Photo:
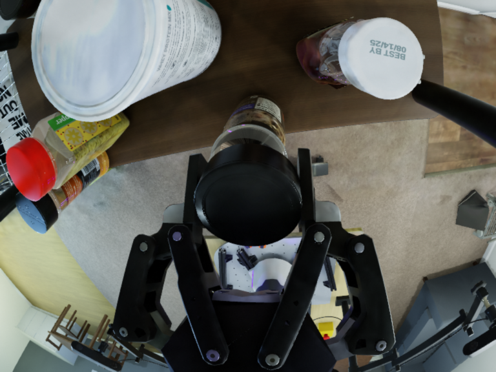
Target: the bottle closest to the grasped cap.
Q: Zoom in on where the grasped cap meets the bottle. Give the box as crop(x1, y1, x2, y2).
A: crop(160, 70, 370, 280)
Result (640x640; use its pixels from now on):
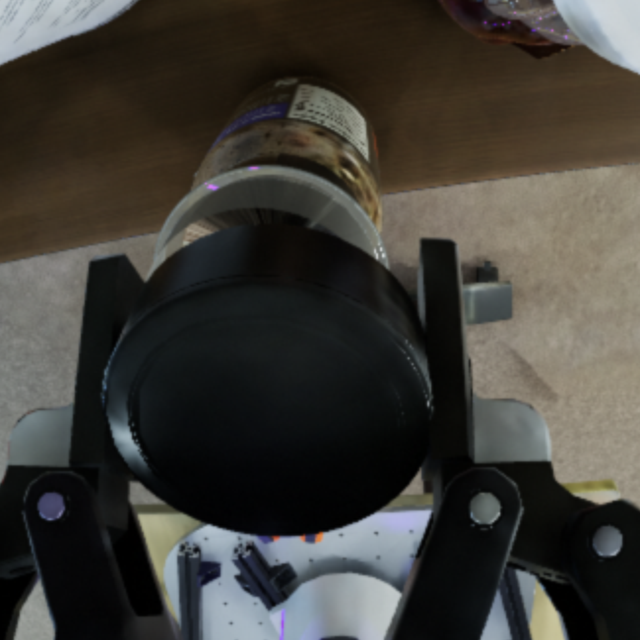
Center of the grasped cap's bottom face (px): (275, 357)
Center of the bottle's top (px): (269, 283)
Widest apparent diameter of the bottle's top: 238 px
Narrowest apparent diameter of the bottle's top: 211 px
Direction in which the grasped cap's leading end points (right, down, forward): [0.10, -0.58, 0.81]
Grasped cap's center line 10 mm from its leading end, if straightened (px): (269, 390)
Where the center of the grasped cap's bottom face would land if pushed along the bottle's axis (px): (290, 273)
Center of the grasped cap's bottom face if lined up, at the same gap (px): (249, 369)
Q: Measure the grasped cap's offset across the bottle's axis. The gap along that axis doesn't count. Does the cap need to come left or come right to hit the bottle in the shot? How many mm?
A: Left, 4.1 mm
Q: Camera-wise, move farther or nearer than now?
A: Farther
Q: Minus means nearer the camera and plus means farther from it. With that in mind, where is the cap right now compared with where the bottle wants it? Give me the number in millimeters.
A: -3.4 mm
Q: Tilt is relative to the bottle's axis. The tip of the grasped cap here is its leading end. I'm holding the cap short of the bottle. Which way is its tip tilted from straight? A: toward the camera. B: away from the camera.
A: A
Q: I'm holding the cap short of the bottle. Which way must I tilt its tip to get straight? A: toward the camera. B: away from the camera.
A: B
